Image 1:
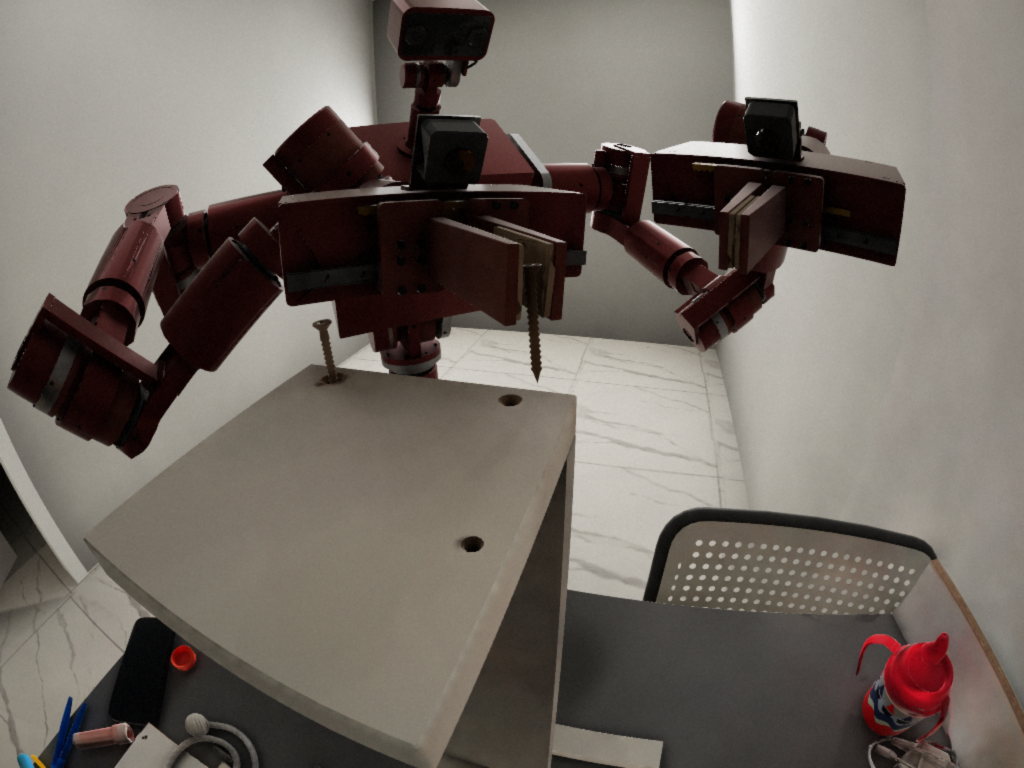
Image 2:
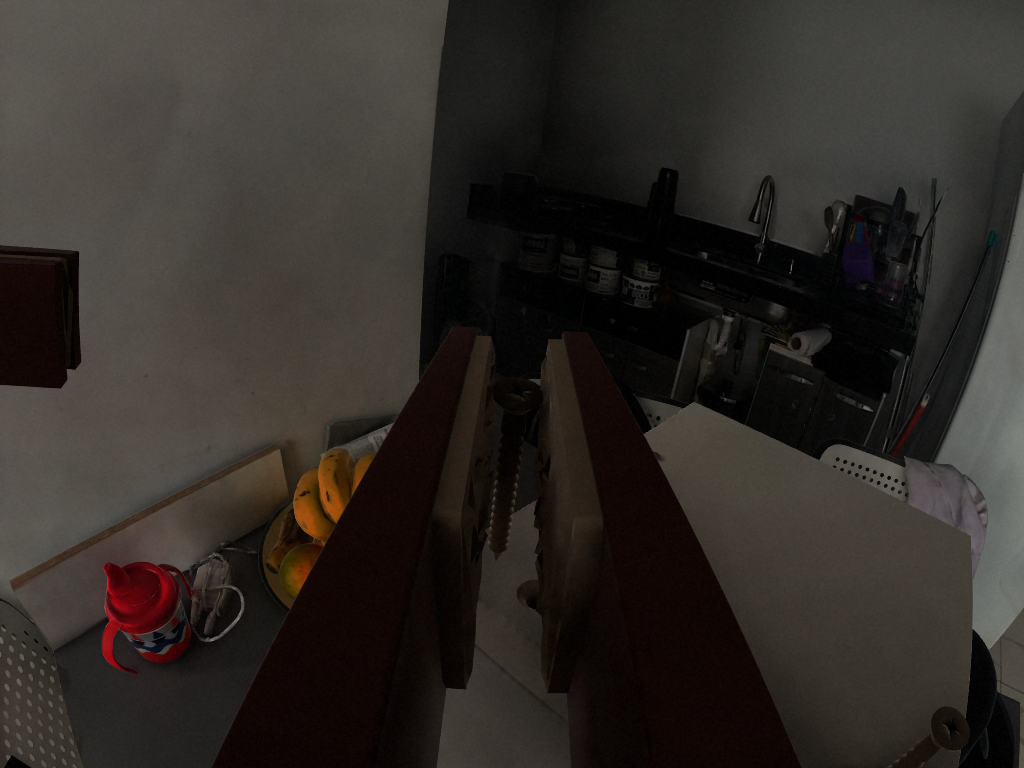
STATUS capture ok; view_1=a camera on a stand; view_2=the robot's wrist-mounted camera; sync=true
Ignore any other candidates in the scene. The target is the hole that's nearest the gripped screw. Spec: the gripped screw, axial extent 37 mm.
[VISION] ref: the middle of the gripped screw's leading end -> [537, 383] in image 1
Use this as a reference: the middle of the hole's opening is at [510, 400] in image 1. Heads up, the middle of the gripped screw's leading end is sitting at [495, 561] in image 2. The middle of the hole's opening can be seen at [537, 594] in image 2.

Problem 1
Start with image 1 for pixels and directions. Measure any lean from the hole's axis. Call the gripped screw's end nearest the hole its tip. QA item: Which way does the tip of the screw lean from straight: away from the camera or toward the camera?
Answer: The tip leans 6° toward the camera.

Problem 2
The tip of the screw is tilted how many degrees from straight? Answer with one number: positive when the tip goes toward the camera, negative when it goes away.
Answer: +6°

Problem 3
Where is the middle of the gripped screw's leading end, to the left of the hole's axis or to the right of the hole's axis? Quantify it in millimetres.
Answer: Right, 8.6 mm

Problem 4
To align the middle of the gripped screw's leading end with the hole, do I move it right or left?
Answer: Left

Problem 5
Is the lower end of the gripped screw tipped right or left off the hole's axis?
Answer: Right

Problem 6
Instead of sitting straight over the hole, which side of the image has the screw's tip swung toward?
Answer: Right

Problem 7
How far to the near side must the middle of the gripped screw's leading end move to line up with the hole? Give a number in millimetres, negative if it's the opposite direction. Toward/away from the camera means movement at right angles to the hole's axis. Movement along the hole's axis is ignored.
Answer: 1.0

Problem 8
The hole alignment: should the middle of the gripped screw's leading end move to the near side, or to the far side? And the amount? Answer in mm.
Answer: Near side, 1.0 mm

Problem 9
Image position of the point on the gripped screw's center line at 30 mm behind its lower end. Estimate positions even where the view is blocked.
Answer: [530, 287]

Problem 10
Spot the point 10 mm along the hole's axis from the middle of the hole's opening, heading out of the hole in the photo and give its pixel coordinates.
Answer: [508, 371]

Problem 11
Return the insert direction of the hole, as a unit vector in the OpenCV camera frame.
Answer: [0.04, 0.89, 0.45]

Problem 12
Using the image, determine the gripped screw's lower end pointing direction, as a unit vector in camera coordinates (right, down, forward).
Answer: [0.08, 0.93, 0.35]

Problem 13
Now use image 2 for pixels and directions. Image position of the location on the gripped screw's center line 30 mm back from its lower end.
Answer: [513, 430]

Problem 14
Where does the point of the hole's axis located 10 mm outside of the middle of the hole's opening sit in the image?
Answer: [545, 557]

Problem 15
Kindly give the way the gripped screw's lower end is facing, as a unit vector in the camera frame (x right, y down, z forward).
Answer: [-0.10, 0.84, 0.53]

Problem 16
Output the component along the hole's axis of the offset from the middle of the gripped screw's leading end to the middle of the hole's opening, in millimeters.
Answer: 5.1 mm

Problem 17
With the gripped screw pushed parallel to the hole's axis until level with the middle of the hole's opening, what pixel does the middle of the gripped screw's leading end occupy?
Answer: [493, 579]

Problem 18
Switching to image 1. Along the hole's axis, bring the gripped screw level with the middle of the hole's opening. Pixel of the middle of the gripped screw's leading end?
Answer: [537, 397]
